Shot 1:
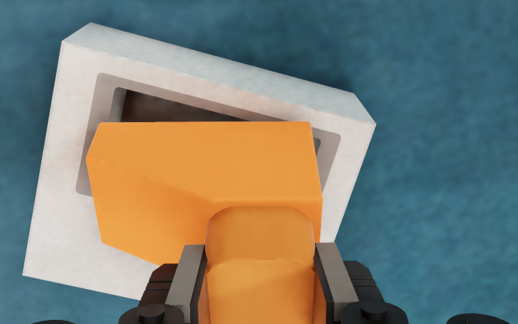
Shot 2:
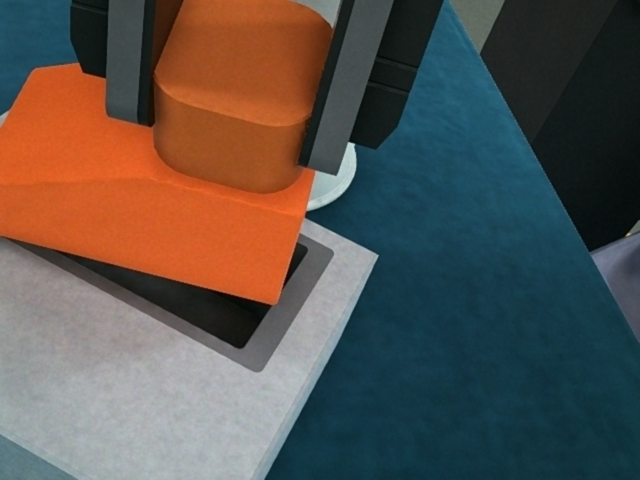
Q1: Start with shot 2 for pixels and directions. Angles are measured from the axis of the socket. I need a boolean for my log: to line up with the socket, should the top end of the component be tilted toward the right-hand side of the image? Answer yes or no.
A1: yes
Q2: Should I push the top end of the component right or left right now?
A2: Right
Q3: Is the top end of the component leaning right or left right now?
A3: Left
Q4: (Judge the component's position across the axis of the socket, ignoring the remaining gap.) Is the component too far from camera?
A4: Yes
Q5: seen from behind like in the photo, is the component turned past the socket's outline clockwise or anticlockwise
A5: anticlockwise
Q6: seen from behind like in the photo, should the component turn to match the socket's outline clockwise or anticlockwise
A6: clockwise
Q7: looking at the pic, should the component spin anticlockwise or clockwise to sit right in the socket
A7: clockwise
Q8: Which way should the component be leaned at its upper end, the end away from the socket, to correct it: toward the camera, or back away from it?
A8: Back away from it
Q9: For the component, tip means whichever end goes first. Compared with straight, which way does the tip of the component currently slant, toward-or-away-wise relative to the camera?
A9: Away from the camera
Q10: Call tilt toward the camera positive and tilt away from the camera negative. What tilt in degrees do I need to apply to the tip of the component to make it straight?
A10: +13°
